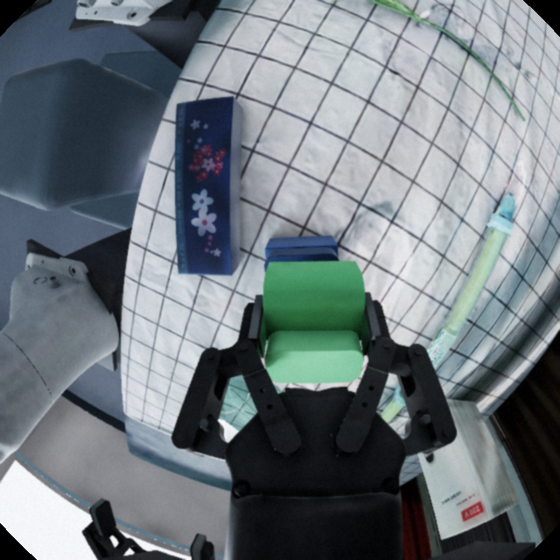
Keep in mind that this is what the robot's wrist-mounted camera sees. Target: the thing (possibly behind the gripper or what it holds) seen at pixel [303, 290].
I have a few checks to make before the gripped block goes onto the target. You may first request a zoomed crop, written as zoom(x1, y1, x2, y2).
zoom(230, 200, 420, 390)
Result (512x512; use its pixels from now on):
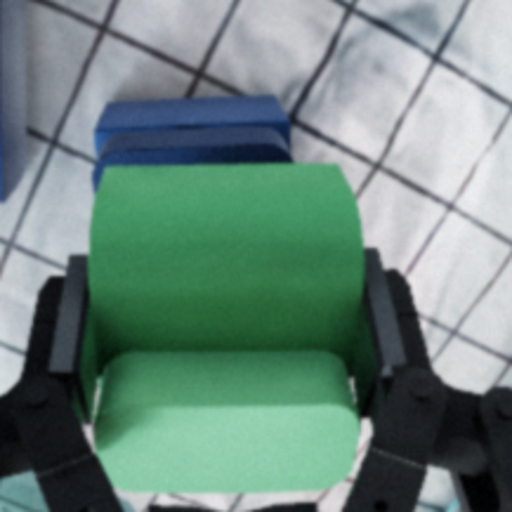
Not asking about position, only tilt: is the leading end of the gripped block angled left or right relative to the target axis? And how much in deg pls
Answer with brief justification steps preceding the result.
Leading end at (222, 268)
50 mm back along its center line: (228, 379)
If it were straight, that would be at (231, 373)
The difference has a component of 4.1 px left
At about 4.59 px/mm, that's 4.1 / 4.59 = 0.9 mm
Its tail end leans asin(0.9 / 50) = 1° that way, so its leading end points right
Answer: right, 1 deg
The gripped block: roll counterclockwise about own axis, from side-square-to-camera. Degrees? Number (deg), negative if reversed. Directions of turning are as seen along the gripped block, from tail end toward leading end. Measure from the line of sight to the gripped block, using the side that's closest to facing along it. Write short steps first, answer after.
Across its leading end, its midline runs from (111, 269) to (331, 266)
Square to the camera, that would run from (112, 274) to (332, 261)
So it's rolled about 3° clockwise
Answer: -3
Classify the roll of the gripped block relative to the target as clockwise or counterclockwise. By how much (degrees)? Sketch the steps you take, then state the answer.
Across its leading end, its midline runs from (111, 269) to (331, 266)
Matched to the target, that would run from (112, 271) to (332, 264)
So it's rolled about 1° clockwise
Answer: clockwise, 1 deg
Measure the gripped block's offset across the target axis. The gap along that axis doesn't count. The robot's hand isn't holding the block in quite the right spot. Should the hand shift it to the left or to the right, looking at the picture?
It should shift it to the left.
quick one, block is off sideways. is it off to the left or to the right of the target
to the right
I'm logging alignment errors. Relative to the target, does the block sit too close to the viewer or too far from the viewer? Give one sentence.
It sits too far from the viewer.
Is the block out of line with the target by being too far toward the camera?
No
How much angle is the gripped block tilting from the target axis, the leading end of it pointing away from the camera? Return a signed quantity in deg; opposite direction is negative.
-2
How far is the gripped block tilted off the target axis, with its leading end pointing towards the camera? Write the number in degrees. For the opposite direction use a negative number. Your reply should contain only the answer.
2
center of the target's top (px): (196, 242)
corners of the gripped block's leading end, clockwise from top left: (104, 165), (339, 162), (322, 356), (118, 358)
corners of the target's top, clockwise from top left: (88, 151), (297, 142), (292, 323), (106, 329)
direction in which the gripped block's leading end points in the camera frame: [0.08, -0.42, 0.91]
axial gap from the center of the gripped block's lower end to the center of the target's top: 16.1 mm
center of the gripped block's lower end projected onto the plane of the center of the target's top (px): (220, 244)
